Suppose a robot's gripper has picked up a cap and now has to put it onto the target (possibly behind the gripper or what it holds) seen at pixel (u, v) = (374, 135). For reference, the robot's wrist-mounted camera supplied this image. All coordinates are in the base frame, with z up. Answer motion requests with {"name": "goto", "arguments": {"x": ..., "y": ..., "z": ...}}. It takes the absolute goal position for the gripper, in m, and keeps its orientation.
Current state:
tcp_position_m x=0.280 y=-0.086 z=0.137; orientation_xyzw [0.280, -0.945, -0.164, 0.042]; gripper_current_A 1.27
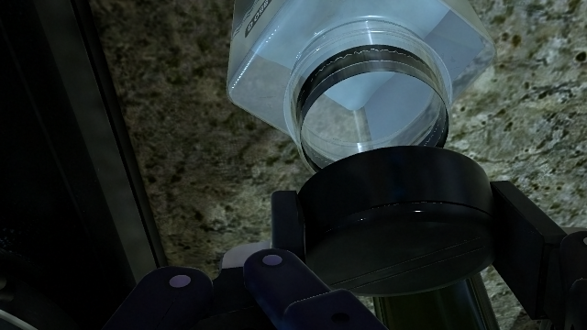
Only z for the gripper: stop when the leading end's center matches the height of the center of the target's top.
{"name": "goto", "arguments": {"x": 0.280, "y": -0.086, "z": 0.114}}
